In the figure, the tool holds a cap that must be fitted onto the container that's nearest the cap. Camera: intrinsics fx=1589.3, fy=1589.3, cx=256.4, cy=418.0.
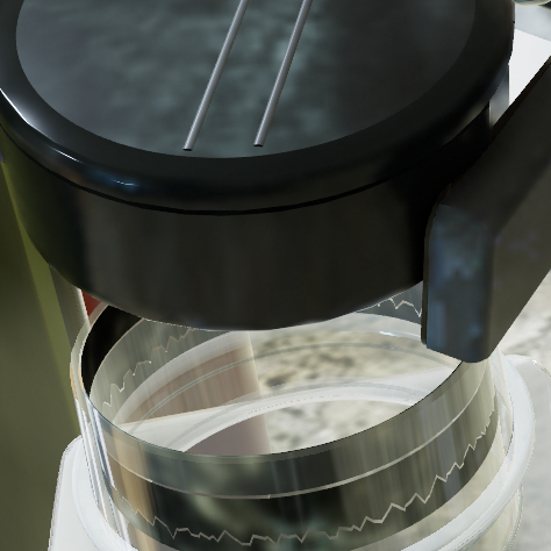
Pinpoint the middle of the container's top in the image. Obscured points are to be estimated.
(277, 325)
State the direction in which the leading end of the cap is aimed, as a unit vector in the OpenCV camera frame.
[0.08, 0.65, 0.75]
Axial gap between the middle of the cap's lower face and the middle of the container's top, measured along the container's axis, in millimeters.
17 mm
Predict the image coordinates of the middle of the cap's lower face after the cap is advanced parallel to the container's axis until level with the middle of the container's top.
(281, 288)
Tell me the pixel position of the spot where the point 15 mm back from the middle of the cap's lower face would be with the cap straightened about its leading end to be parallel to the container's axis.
(236, 30)
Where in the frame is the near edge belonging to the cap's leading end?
(287, 332)
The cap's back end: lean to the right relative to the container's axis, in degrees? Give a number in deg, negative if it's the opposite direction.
3
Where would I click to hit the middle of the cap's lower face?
(258, 157)
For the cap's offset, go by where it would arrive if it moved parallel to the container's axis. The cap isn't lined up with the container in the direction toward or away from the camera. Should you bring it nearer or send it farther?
Nearer
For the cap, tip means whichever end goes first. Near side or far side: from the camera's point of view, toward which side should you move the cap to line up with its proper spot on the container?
Near side
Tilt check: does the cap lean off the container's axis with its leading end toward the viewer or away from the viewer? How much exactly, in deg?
Away, 12 degrees
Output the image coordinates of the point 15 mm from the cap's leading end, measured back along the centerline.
(247, 45)
